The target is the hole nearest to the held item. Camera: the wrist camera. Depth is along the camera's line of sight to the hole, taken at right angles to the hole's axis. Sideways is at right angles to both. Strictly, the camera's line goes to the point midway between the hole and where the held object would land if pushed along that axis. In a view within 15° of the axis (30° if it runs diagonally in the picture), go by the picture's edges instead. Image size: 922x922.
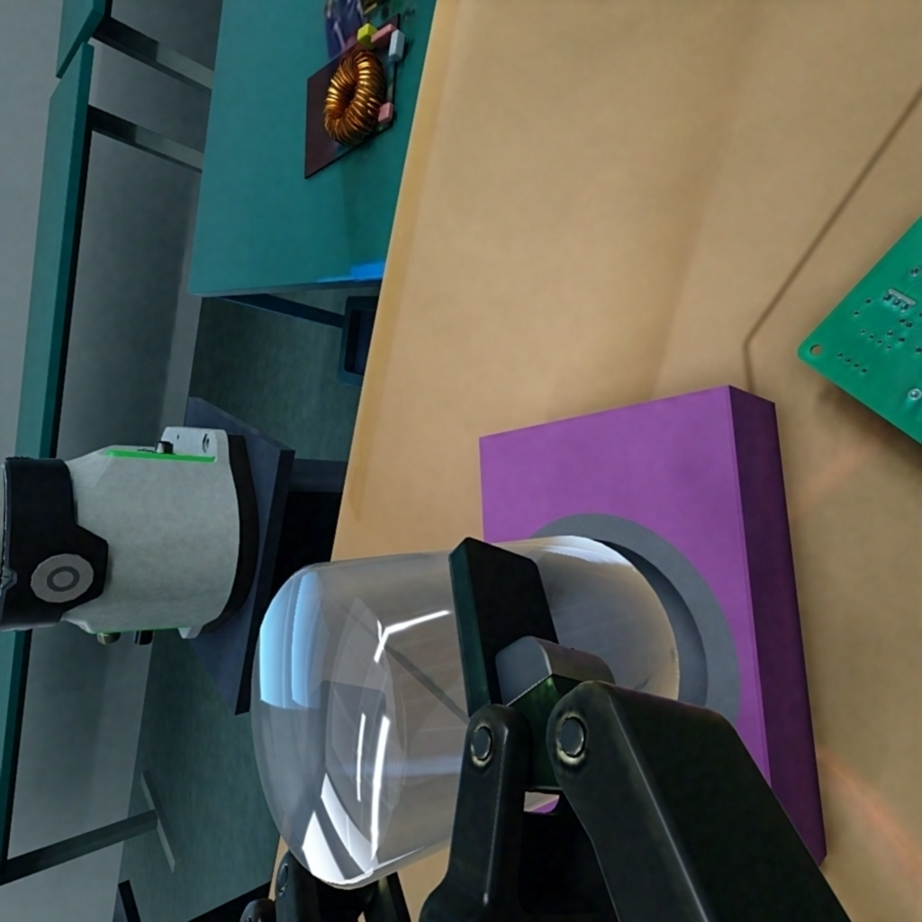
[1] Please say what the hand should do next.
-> Move the held item 3 mm down in the image. Then push it straight in.
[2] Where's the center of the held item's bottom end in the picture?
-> (571, 647)
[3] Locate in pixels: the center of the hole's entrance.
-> (595, 650)
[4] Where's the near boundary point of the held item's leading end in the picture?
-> (669, 616)
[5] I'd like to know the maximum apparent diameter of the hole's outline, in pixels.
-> 243 px
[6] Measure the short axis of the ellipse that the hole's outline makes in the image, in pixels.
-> 184 px
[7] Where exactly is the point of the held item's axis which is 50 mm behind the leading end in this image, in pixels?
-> (460, 676)
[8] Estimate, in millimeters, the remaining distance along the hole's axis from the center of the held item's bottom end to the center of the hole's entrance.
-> 12 mm
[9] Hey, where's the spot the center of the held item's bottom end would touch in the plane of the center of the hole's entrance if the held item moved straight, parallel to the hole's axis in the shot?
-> (592, 641)
